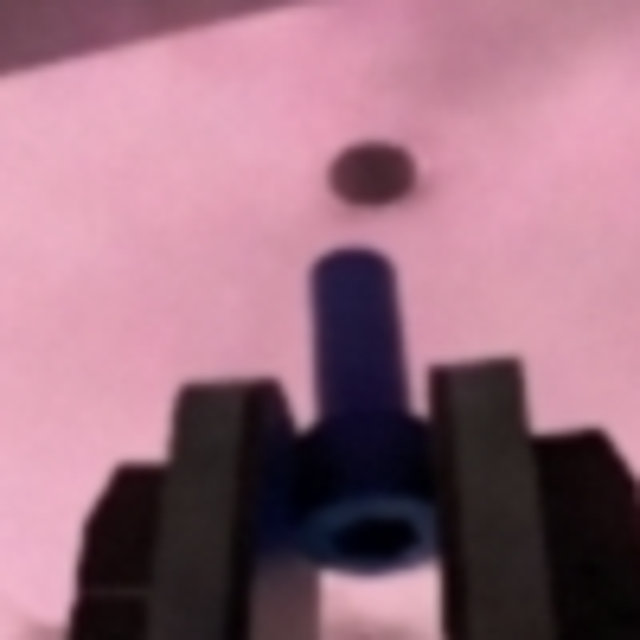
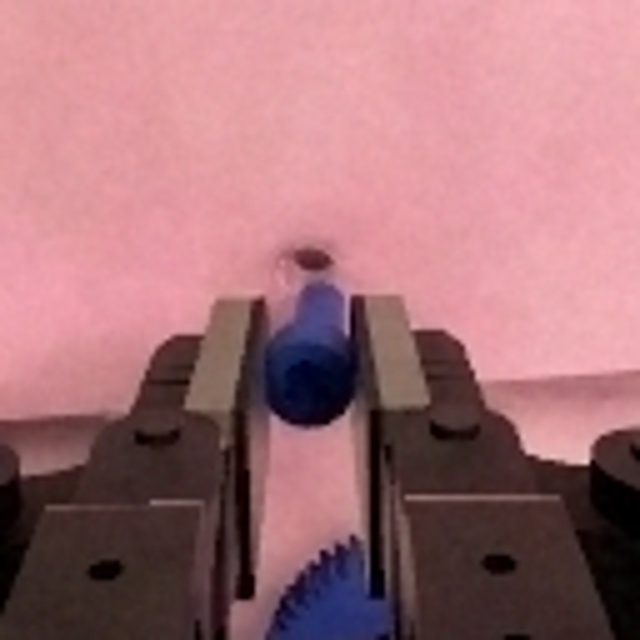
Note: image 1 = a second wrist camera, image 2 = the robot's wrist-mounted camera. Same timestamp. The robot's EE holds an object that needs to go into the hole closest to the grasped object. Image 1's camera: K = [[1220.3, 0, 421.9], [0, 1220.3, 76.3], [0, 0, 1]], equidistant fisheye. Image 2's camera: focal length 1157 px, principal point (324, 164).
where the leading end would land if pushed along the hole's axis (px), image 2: (325, 276)
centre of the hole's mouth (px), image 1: (373, 176)
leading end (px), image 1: (352, 273)
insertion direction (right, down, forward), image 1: [-0.10, -0.64, 0.76]
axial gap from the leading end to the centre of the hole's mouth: 12 mm
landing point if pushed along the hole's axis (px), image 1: (345, 176)
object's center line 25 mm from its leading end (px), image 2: (308, 380)
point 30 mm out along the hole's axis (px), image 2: (293, 349)
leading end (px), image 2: (321, 304)
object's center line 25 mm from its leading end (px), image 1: (374, 519)
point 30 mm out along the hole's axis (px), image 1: (400, 442)
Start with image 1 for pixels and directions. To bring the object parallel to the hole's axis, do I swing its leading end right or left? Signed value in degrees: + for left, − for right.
0
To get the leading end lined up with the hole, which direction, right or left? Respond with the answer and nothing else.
right
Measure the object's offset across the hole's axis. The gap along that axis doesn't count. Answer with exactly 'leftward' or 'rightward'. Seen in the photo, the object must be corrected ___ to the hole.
rightward
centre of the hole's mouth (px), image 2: (308, 273)
